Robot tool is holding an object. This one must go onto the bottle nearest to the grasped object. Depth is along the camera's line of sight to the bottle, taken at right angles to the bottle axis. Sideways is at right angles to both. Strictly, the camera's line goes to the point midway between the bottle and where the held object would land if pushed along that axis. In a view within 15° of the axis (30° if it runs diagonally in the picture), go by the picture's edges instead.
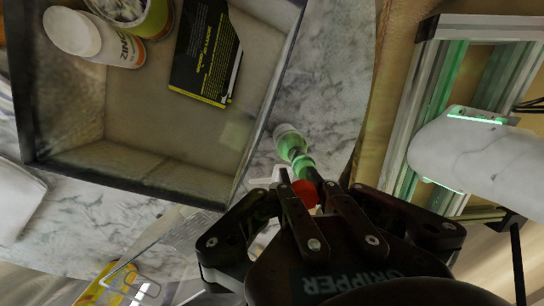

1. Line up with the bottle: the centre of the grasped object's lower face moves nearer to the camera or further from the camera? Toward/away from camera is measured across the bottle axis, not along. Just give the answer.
Further

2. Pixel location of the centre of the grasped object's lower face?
(301, 190)

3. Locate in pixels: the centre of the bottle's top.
(308, 174)

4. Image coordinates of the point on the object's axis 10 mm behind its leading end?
(304, 197)

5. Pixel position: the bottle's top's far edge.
(311, 181)

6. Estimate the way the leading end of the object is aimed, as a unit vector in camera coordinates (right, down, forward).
[-0.05, -0.39, 0.92]

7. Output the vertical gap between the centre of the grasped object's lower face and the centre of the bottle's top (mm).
33 mm

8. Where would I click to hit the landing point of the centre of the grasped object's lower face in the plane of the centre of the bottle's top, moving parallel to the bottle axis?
(294, 172)

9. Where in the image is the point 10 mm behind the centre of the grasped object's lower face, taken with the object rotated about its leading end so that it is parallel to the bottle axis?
(304, 197)
